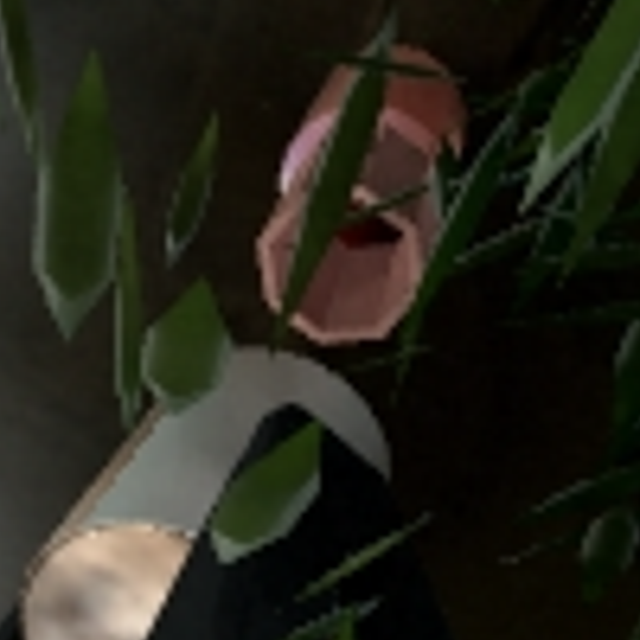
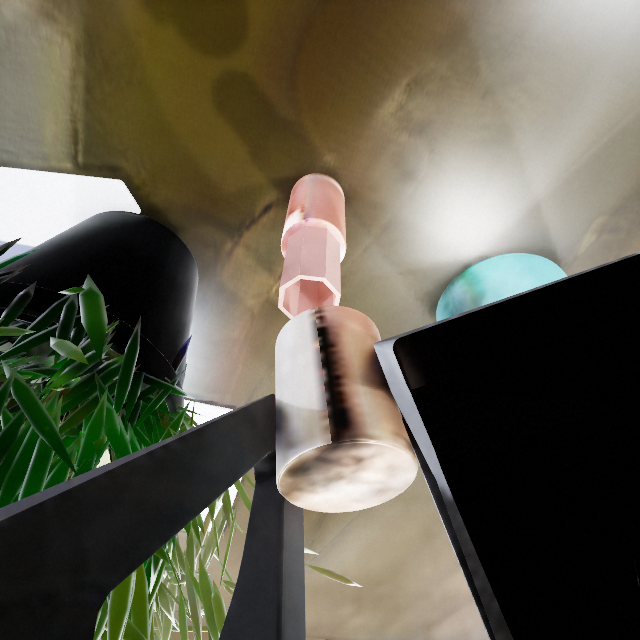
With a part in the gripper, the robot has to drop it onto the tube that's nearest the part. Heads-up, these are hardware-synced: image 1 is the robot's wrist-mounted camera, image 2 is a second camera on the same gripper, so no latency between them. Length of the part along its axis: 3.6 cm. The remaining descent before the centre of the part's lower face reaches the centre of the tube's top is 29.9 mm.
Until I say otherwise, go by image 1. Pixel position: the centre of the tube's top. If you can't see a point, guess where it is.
(340, 266)

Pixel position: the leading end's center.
(270, 457)

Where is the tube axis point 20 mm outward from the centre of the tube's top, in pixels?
(318, 328)

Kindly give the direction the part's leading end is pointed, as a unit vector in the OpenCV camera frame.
[0.32, -0.31, 0.89]

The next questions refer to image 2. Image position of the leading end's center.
(327, 345)

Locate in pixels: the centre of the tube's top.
(309, 301)

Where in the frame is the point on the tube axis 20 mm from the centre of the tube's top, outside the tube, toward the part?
(305, 344)

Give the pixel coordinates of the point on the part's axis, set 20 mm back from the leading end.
(337, 410)

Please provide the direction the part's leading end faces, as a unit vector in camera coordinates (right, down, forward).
[-0.09, -0.65, 0.76]

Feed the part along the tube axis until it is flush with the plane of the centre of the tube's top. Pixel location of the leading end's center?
(329, 276)

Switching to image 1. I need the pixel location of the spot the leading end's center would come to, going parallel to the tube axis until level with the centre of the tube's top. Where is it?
(309, 348)

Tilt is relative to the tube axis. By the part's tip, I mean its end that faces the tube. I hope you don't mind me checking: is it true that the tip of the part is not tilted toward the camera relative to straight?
No

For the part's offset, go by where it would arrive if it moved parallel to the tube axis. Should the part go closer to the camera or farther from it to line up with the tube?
Closer

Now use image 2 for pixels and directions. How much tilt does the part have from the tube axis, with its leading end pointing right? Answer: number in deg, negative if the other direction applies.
-7

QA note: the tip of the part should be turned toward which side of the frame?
Right
